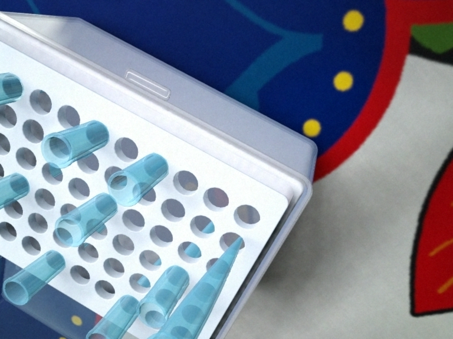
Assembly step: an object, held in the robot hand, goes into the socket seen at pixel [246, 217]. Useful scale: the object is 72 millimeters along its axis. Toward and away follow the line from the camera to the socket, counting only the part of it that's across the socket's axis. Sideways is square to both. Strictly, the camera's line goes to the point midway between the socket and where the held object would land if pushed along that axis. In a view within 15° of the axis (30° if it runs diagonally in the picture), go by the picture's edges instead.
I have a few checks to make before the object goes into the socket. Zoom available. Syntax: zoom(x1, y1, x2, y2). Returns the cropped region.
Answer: zoom(200, 190, 330, 320)
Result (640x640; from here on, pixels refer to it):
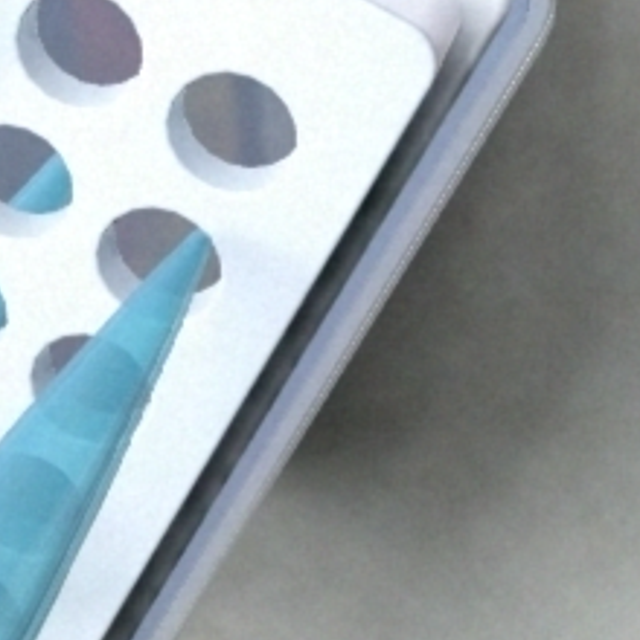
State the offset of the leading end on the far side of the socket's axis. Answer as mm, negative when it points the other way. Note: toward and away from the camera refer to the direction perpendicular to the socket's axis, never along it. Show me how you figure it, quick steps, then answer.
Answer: Leading end at (201, 241), socket at (231, 134)
Gap along the axis ≈ 2.4 mm
Pushed straight in, it lands at (210, 222)
Its miss has a component of 87.2 px further from the camera
Scale that way ≈ 14.48 px/mm
Offset = 87.2 / 14.48 = 6.0 mm
Answer: 6.0
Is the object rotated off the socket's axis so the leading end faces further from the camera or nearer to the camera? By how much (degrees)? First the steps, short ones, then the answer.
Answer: Leading end at (201, 241)
30 mm back along its center line: (35, 496)
If it were straight, that would be at (46, 538)
The difference has a component of 30.5 px nearer to the camera
At about 17.23 px/mm, that's 30.5 / 17.23 = 1.8 mm
Its rear end leans asin(1.8 / 30) = 3° that way, so its leading end points further from the camera
Answer: further, 3°
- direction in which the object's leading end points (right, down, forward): [0.29, -0.24, 0.93]
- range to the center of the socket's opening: 12.4 cm
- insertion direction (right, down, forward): [0.27, -0.31, 0.91]
